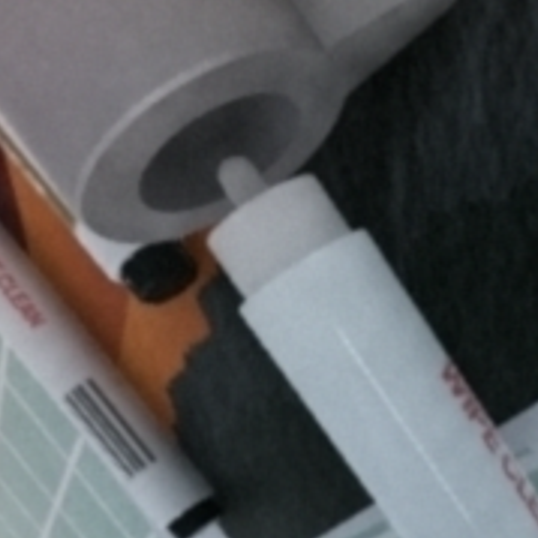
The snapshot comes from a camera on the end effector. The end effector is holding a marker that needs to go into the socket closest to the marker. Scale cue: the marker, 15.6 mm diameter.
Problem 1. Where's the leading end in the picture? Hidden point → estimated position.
(226, 159)

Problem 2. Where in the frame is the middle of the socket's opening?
(224, 156)

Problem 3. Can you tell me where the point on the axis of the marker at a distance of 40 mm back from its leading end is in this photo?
(442, 474)

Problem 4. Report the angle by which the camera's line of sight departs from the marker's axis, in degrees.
73.5°

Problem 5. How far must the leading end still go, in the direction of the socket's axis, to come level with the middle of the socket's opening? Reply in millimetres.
1.9 mm

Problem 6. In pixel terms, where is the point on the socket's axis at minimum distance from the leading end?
(234, 171)

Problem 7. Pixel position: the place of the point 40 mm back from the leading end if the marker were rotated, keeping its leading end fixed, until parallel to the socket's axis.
(451, 477)

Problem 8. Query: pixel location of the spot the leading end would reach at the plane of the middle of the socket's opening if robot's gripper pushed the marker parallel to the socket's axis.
(215, 144)

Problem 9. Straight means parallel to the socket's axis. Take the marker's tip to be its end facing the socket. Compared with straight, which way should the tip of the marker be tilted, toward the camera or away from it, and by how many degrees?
Away from the camera, 6.8°

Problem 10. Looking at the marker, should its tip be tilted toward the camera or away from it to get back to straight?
away

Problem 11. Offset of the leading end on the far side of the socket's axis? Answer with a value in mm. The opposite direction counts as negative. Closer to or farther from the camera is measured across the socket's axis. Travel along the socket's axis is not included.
-3.4
